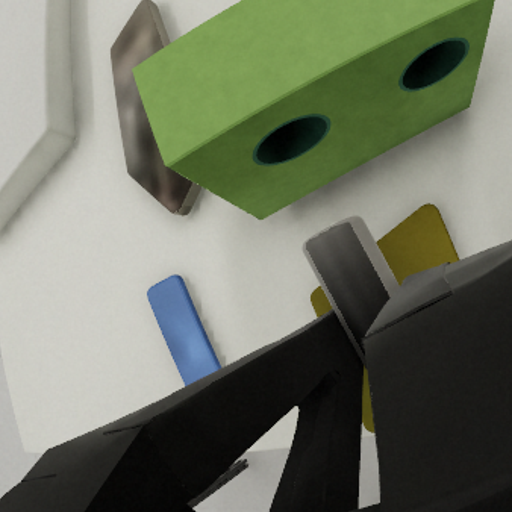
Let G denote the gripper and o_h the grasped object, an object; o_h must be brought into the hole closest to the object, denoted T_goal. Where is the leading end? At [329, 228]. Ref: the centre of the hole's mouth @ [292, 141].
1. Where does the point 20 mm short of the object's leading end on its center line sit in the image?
[369, 304]
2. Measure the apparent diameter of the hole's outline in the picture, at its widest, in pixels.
78 px
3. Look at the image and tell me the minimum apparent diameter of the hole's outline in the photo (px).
33 px
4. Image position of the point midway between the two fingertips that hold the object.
[380, 310]
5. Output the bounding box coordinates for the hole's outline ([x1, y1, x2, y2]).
[256, 116, 326, 163]
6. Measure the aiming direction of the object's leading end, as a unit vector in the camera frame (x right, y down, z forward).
[-0.47, -0.88, 0.09]
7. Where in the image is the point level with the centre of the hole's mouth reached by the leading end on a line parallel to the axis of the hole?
[277, 128]
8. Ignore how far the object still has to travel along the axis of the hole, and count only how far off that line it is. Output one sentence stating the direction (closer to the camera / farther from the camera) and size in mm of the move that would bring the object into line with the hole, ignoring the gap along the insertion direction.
Move it 10.6 mm farther from the camera.
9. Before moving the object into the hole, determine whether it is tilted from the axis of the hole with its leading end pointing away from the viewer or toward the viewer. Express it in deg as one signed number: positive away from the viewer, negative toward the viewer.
-9
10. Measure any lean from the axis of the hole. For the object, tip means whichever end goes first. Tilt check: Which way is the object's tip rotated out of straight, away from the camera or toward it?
The tip is rotated 9° toward the camera.
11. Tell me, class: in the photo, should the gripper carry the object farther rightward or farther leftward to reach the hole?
It should carry it farther rightward.
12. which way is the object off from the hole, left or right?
left
